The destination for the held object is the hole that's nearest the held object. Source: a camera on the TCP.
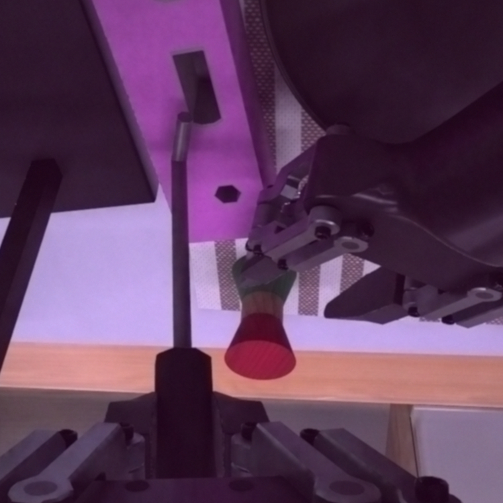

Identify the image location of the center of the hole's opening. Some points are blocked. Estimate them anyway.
(198, 89)
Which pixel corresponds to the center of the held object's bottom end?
(181, 136)
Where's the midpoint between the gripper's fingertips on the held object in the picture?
(183, 399)
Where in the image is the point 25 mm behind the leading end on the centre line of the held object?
(182, 185)
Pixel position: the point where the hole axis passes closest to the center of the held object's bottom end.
(196, 99)
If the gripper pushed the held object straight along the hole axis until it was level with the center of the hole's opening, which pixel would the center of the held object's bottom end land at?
(183, 126)
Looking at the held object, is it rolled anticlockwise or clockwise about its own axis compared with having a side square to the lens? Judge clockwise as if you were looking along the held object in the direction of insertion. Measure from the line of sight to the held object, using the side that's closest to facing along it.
clockwise
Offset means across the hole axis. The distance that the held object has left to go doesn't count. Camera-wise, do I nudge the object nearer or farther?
nearer
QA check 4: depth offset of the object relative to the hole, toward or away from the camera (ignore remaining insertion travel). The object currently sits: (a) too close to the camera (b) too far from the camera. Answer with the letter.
b
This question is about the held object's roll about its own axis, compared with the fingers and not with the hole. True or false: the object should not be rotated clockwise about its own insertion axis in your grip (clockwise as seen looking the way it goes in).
True
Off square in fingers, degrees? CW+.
+6°
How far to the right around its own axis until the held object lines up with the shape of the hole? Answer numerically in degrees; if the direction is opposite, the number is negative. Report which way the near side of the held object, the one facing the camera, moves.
-21
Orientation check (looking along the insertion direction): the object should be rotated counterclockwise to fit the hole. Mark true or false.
True
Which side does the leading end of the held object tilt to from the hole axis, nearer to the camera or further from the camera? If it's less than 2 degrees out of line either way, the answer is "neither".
nearer
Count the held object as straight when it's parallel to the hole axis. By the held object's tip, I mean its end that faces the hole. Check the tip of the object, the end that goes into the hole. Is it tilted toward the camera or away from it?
Toward the camera
